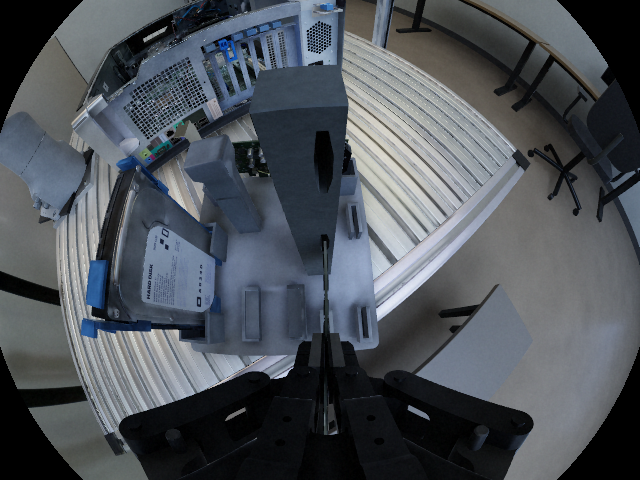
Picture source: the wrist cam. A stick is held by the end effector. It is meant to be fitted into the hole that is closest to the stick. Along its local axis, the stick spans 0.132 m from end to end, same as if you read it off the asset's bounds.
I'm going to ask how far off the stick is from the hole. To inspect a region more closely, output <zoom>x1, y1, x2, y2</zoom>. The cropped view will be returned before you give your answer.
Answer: <zoom>220, 180, 460, 420</zoom>
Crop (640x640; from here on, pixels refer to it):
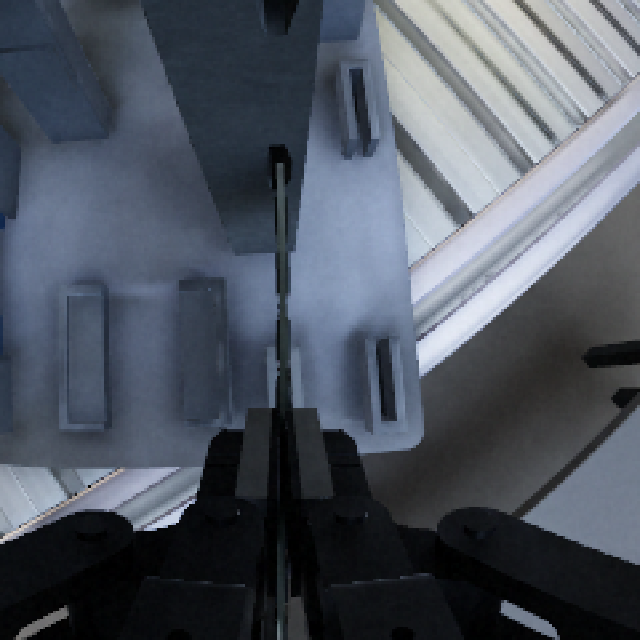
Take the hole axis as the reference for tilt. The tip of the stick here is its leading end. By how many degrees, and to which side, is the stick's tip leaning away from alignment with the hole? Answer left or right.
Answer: 3 degrees, right
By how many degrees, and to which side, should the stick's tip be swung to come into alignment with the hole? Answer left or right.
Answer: 3 degrees, left
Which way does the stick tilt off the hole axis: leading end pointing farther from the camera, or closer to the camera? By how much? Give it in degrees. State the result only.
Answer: 2 deg closer
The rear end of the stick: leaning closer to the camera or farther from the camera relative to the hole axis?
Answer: farther
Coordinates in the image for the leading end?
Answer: (280, 181)
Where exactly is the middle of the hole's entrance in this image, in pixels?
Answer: (278, 170)
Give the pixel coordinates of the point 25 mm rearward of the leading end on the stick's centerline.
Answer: (280, 284)
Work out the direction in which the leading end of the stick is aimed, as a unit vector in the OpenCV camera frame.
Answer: [0.00, -0.95, 0.30]
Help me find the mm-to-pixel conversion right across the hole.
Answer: 4.2
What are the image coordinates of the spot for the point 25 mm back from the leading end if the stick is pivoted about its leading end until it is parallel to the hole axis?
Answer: (286, 284)
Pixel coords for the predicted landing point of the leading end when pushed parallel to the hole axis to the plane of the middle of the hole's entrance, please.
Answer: (279, 173)
